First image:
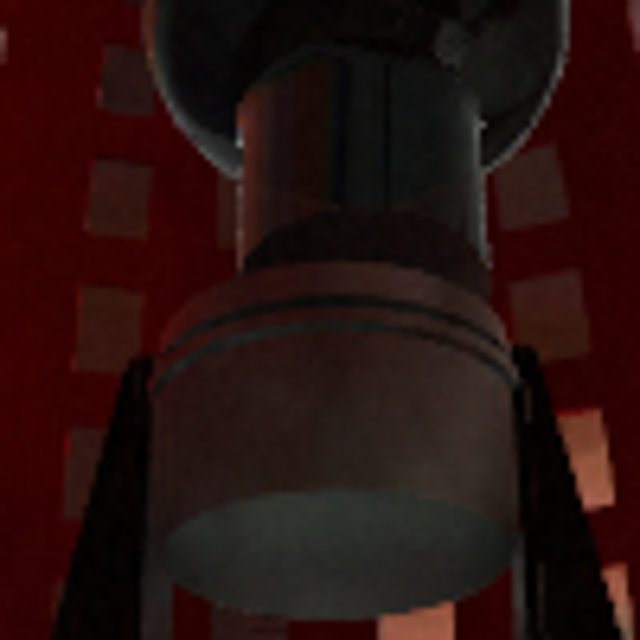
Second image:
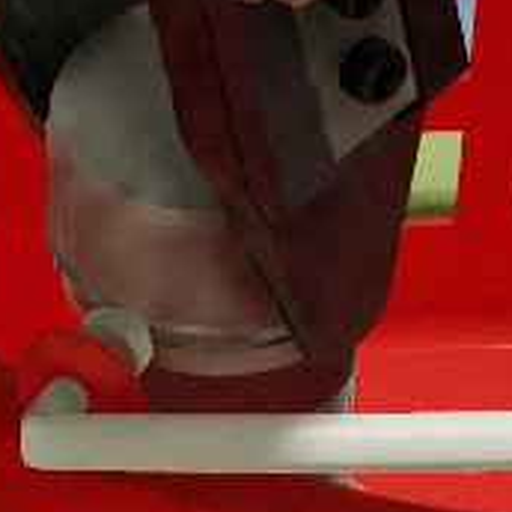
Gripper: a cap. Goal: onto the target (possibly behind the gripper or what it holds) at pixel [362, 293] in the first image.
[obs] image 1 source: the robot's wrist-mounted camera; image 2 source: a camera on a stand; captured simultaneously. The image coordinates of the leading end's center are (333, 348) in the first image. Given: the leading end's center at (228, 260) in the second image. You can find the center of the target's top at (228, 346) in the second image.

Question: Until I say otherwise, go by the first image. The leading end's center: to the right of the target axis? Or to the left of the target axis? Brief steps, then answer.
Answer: Leading end at (333, 348), target at (362, 293)
Gap along the axis ≈ 7.0 mm
Pushed straight on, it lands at (333, 282)
Its miss has a component of 29.3 px to the left
Scale that way ≈ 11.76 px/mm
Offset = 29.3 / 11.76 = 2.5 mm
Answer: left
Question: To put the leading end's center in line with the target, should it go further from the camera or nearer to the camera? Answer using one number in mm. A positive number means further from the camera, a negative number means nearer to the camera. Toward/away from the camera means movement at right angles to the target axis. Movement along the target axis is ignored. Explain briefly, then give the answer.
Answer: The first image: leading end at (333, 348), target at (362, 293)
The second image: leading end at (228, 260), target at (228, 346)
Let g be the gap along the axis, d the offset away from the first image's camera, and s the offset to the right in the first image
s ≈ -2.5 mm
In the first image it looks 4.5 mm out along the axis: 0.78 g + 0.62 d + 0.01 s = 4.5
In the second image it looks 7.3 mm out along the axis: 0.78 g - 0.41 d - 0.47 s = 7.3
Solving: g = 7.0 mm, d = -1.6 mm
Answer: 1.6
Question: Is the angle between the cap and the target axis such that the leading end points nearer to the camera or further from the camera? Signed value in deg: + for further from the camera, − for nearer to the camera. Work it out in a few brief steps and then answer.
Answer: If it were straight, the cap would be seen about 53° from end-on
It's seen about 61° from end-on
Its tail end leans 61 - 53 = 8° further from the camera, so its leading end points nearer to the camera
Answer: -8
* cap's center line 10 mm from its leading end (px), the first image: (335, 459)
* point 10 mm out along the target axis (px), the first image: (364, 388)
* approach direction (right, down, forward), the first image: [0.02, -0.84, 0.55]
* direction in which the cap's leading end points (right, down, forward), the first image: [0.01, -0.90, 0.43]
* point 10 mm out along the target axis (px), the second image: (234, 254)
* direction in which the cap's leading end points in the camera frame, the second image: [0.06, 0.72, 0.69]
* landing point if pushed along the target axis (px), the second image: (223, 325)
